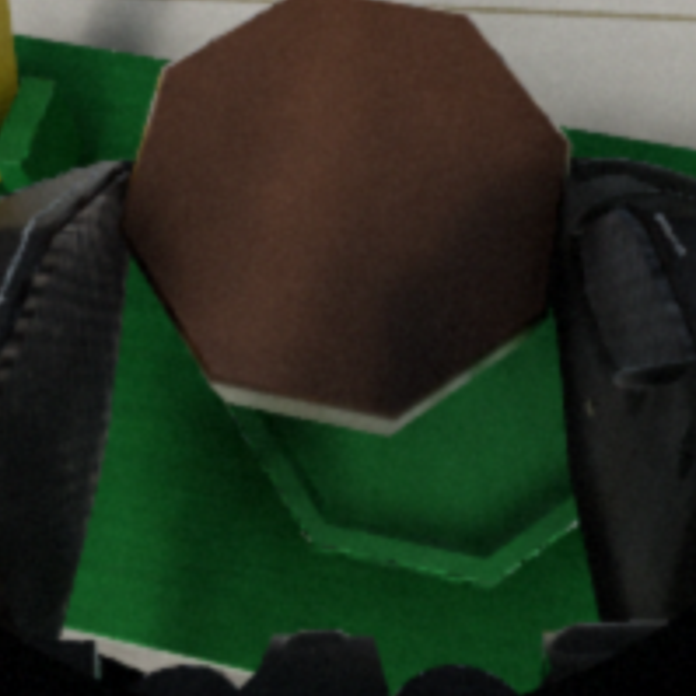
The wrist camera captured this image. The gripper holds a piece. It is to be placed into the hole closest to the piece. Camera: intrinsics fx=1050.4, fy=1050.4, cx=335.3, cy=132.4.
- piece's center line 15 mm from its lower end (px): (346, 192)
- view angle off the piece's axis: 15.2 degrees
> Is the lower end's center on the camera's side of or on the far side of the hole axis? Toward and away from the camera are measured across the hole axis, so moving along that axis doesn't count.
far side
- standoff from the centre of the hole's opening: 25 mm
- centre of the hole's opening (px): (436, 355)
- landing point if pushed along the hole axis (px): (347, 309)
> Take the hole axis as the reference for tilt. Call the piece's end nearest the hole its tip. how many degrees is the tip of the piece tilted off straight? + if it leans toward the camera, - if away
-9.9°
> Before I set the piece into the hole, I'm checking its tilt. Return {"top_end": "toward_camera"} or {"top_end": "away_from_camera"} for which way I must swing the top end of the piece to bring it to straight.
{"top_end": "away_from_camera"}
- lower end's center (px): (346, 230)
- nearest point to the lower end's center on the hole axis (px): (451, 282)
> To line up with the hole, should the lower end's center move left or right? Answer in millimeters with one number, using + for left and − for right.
-13
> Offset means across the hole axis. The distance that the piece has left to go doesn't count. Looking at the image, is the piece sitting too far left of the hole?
Yes
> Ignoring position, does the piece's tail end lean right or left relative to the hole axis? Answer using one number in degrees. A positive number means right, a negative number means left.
1.6
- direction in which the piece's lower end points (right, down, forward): [0.01, 0.35, 0.94]
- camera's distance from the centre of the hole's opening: 14.6 cm
